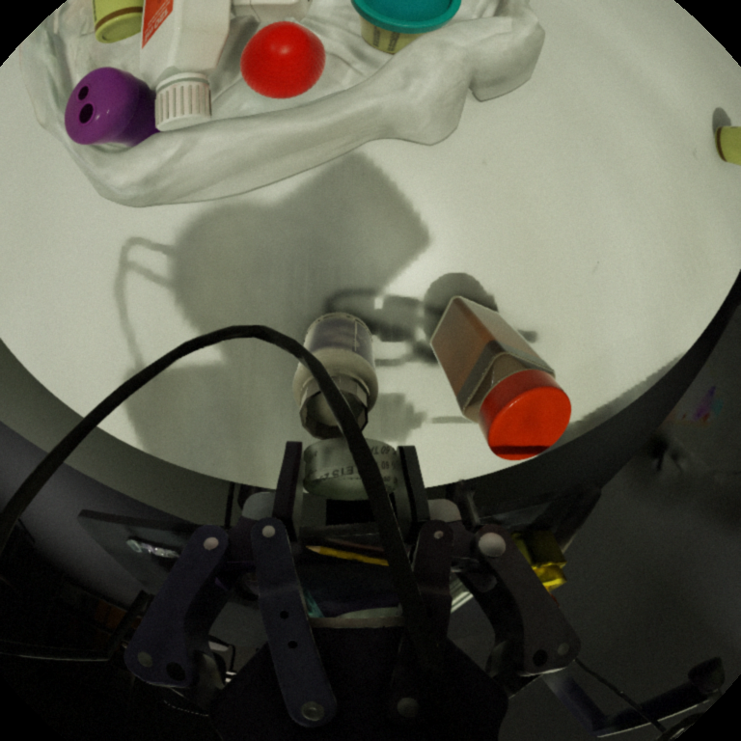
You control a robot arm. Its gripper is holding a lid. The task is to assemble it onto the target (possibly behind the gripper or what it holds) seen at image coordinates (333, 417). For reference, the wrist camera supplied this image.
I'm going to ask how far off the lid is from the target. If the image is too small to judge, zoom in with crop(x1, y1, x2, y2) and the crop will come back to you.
crop(270, 330, 470, 530)
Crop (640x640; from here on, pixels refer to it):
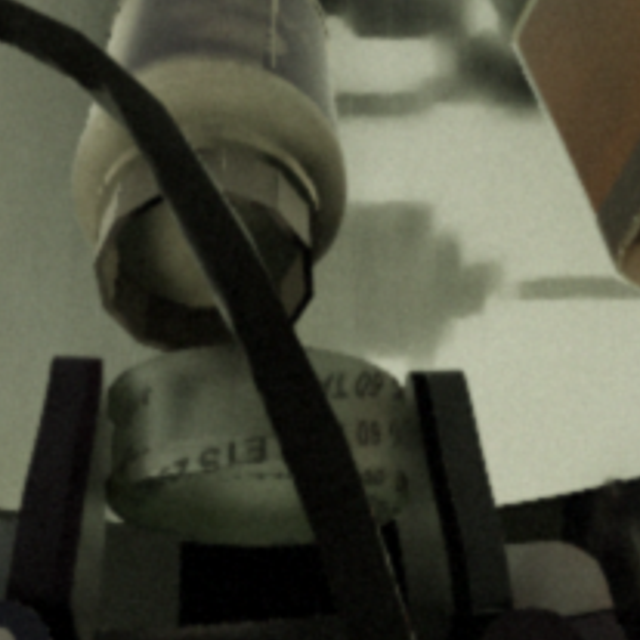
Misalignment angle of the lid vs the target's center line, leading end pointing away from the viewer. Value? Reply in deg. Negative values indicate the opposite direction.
-23
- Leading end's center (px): (256, 404)
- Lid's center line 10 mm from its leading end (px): (256, 475)
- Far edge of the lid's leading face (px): (251, 451)
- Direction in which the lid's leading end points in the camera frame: [-0.03, -0.81, 0.59]
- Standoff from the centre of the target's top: 25.3 mm
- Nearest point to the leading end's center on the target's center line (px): (197, 401)
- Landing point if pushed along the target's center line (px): (255, 284)
